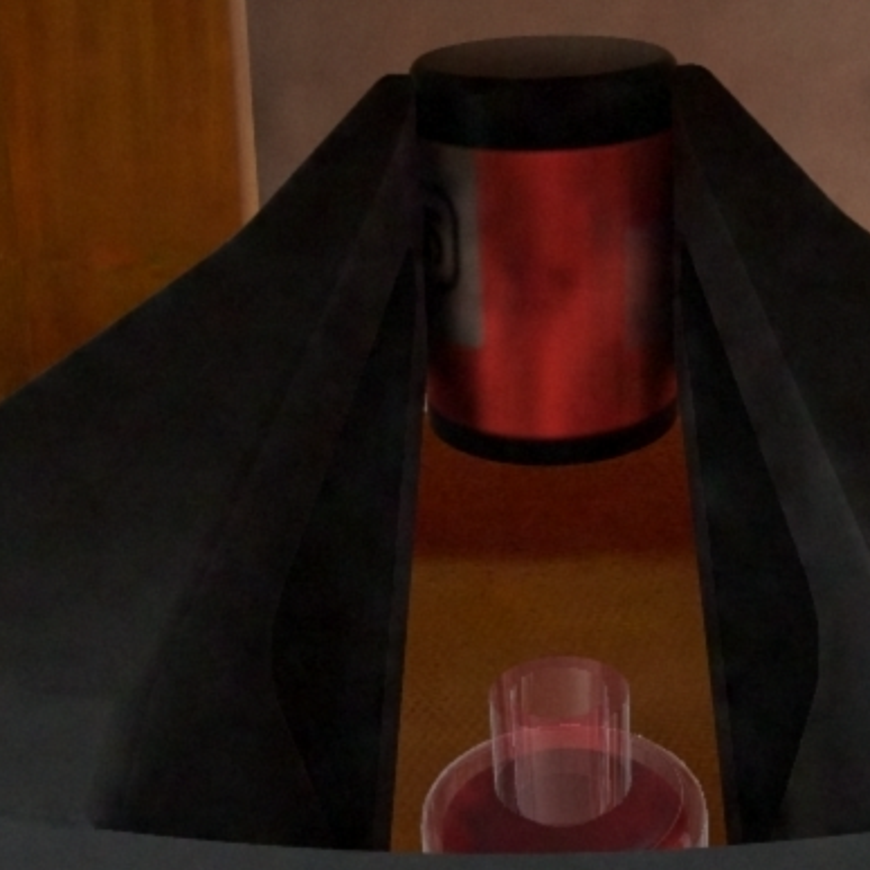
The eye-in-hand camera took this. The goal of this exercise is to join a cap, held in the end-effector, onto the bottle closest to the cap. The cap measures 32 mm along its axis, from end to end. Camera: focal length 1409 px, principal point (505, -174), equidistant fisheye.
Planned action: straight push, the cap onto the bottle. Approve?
Yes. It's lined up and straight, so guide it straight on.

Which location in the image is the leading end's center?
(553, 411)

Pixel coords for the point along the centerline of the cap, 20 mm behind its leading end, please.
(546, 193)

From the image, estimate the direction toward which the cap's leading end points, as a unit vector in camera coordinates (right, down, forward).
[0.03, 1.00, 0.01]

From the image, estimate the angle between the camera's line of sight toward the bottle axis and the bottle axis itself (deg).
56

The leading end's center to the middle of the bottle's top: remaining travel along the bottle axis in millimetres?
30.1 mm

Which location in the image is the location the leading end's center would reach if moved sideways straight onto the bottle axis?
(547, 410)

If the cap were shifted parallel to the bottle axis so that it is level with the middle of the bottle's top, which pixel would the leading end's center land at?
(564, 693)

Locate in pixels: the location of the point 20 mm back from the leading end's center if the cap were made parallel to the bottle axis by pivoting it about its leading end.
(543, 191)
